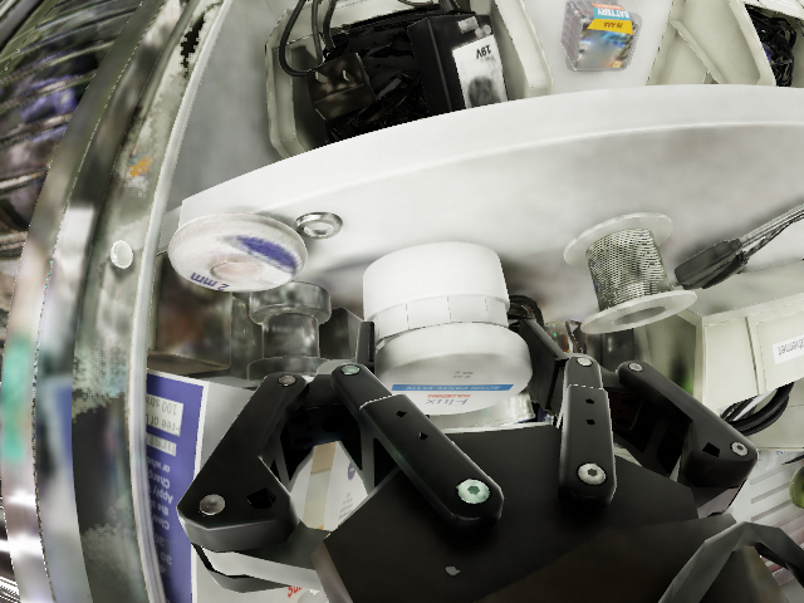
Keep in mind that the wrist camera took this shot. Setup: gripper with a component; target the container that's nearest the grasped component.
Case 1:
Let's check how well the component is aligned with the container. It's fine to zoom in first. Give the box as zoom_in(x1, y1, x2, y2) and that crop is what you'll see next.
zoom_in(340, 240, 590, 490)
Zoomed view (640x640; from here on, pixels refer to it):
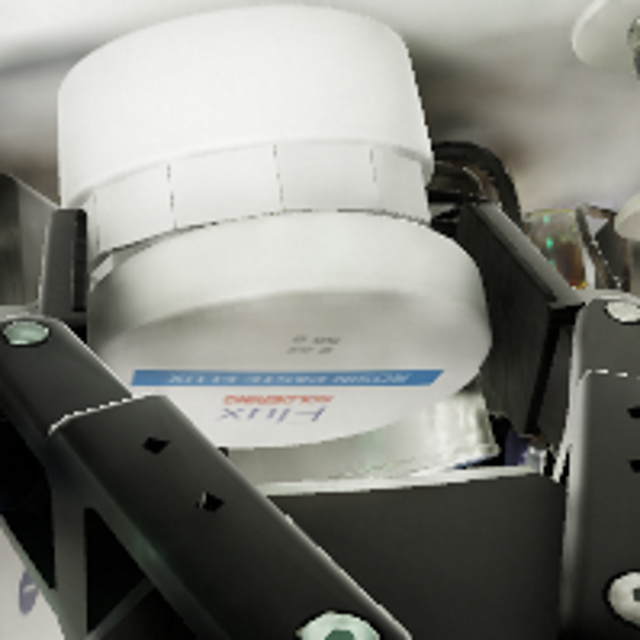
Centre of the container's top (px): x=257, y=259
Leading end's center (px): x=281, y=312
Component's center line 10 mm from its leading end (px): x=287, y=369
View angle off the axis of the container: 78°
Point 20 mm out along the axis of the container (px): x=273, y=382
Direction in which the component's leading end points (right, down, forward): [-0.04, -0.82, 0.57]
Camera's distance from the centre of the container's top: 16.1 cm
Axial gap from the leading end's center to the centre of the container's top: 9 mm
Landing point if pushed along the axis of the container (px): x=274, y=257
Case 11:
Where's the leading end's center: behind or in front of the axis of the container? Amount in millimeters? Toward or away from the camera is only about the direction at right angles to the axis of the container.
Unclear from this view: probably between 5 mm in front and 6 mm behind. I'd look again from closer, or from another side.
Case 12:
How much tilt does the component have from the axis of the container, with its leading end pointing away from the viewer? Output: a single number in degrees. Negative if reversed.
+16
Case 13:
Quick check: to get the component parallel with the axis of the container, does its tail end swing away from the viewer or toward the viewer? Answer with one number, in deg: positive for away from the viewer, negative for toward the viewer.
+16
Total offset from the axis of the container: 3 mm
